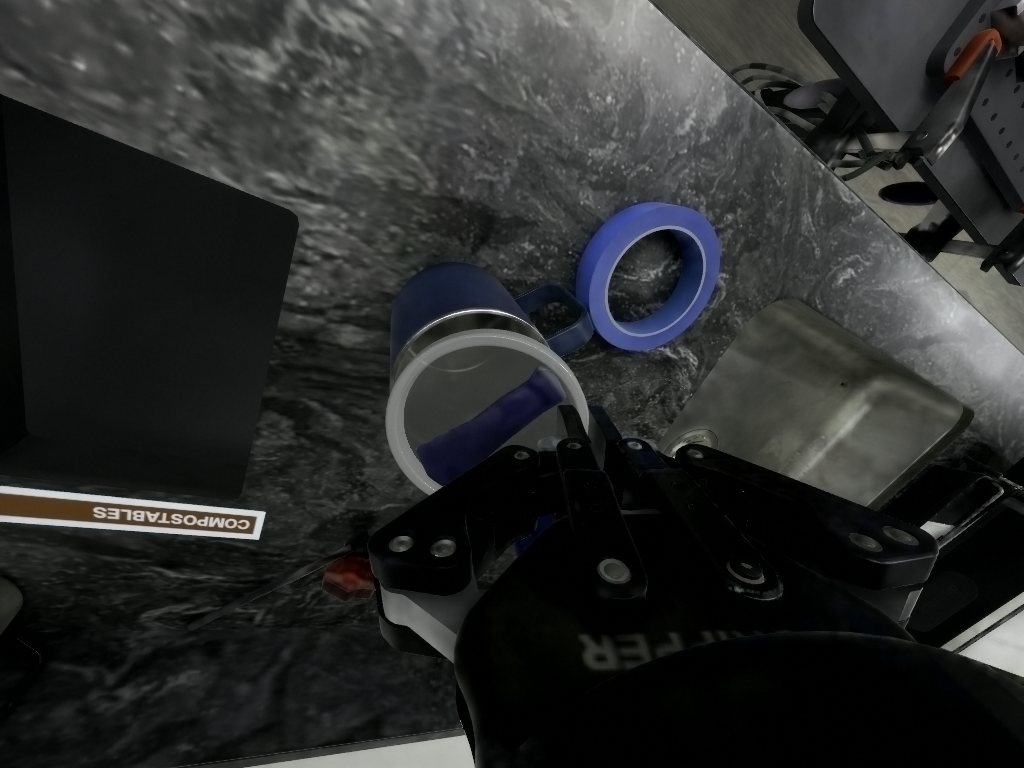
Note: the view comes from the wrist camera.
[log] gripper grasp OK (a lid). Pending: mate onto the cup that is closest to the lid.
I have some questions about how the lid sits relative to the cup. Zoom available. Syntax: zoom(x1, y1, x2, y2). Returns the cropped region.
zoom(320, 260, 630, 570)
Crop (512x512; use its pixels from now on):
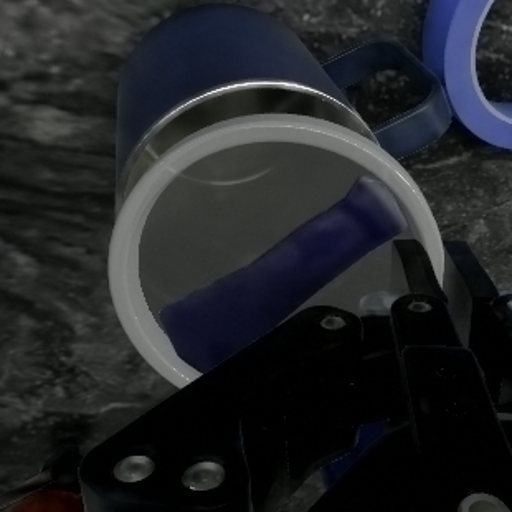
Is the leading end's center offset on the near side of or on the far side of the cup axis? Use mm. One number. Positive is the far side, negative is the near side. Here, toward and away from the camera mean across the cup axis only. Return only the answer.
+1.2
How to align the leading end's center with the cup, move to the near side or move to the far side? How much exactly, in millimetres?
1.2 mm to the near side
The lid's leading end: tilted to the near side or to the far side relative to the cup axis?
far side
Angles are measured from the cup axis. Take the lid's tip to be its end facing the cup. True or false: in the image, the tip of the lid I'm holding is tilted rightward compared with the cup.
True
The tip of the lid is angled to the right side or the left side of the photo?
It is angled to the right side.
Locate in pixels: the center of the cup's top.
[260, 214]
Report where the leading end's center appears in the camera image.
[278, 270]
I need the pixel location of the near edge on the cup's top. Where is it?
[216, 88]
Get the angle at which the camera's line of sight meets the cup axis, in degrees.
33
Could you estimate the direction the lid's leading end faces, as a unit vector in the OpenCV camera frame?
[-0.01, -0.39, 0.92]
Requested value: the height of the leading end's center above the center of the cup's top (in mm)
28.4
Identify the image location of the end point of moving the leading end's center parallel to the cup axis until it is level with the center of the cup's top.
[260, 217]
